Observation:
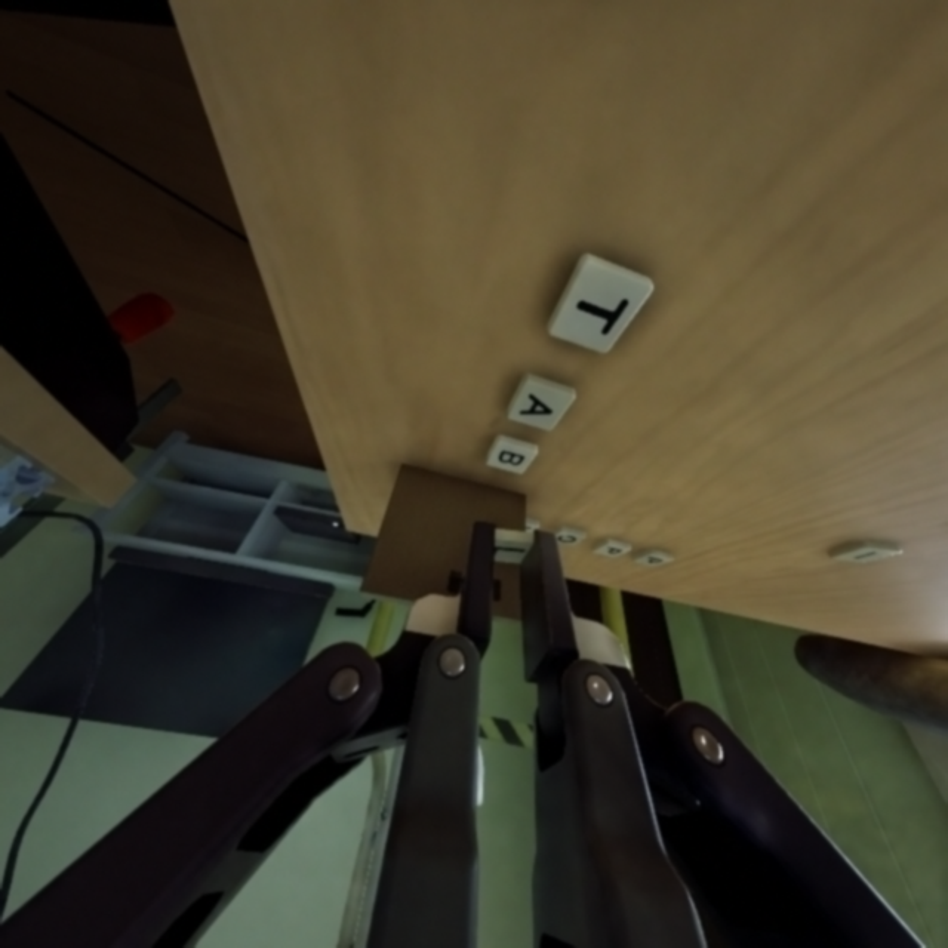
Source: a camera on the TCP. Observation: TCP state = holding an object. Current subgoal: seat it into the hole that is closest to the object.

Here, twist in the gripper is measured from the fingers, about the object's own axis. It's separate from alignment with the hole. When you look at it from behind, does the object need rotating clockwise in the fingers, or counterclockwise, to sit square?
clockwise
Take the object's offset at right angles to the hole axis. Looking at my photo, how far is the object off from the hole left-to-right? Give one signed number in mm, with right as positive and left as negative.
+3.1 mm
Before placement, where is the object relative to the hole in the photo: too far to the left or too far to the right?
It's too far to the right.
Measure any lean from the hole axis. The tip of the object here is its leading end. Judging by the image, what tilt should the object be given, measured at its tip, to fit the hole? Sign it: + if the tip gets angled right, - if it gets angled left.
-7°
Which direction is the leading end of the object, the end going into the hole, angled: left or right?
right
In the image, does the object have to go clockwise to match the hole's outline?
Yes.
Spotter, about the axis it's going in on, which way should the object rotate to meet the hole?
Clockwise
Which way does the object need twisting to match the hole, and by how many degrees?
Clockwise, 4°
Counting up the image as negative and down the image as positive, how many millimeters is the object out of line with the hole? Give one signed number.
-5.6 mm
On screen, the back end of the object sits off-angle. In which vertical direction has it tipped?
Up
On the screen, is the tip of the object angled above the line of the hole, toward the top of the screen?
No
